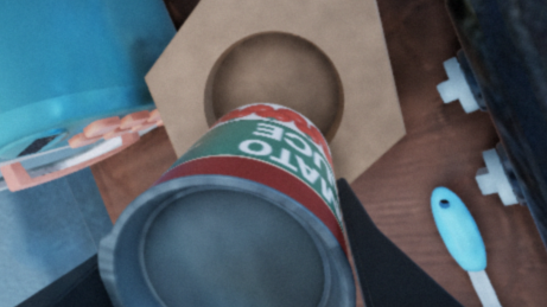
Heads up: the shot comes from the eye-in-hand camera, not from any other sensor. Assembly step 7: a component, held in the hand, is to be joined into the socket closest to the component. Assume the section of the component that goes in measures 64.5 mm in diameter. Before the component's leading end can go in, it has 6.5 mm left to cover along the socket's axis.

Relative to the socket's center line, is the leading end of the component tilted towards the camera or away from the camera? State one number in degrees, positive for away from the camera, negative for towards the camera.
-3

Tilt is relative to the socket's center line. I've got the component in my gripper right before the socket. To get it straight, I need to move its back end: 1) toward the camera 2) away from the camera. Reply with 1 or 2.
1

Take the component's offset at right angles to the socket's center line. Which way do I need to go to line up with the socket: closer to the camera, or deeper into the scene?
Closer to the camera.

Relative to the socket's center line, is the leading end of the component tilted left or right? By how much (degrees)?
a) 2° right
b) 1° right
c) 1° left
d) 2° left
a

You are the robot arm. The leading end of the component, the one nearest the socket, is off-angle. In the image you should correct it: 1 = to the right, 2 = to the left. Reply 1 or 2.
2

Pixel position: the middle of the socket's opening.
(271, 105)

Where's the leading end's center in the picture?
(264, 167)

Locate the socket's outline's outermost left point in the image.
(204, 87)

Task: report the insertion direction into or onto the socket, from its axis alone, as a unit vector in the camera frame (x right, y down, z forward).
[0.12, -0.29, 0.95]

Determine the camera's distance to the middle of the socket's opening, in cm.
15.9 cm

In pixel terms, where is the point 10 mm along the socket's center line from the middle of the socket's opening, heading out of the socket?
(270, 109)

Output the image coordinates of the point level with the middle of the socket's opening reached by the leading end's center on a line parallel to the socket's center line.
(265, 163)
